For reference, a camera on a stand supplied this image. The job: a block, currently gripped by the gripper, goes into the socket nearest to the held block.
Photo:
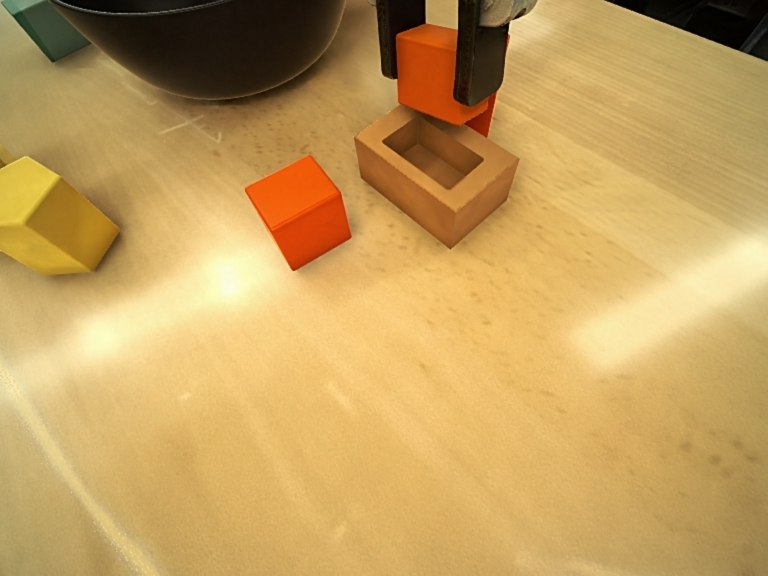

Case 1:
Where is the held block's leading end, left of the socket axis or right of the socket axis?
right

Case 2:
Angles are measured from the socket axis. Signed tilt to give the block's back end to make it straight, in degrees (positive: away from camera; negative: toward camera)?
-15°

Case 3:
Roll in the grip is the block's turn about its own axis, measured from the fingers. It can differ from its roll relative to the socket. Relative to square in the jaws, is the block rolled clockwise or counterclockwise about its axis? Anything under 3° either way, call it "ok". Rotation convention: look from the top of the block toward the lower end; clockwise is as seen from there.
ok

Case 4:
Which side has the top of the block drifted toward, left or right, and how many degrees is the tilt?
Left, 3°

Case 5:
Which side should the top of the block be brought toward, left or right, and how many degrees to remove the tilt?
Right, 3°

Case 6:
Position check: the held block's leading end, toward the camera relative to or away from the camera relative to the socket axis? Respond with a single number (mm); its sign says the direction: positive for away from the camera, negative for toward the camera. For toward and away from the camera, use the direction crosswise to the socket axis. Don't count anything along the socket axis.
18

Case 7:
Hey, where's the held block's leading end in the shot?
(441,107)

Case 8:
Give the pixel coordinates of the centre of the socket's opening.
(432,150)

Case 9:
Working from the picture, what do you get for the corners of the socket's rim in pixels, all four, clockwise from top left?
(380,141), (417,115), (486,159), (448,190)

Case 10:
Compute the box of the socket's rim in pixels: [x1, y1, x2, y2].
[380, 115, 486, 190]

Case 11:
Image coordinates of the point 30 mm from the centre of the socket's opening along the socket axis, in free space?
(435,88)

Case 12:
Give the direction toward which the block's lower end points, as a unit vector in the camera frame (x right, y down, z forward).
[0.10, 0.67, 0.74]

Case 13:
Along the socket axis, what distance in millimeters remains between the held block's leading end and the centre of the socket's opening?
8 mm

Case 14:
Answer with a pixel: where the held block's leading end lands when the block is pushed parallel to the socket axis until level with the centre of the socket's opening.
(440,121)
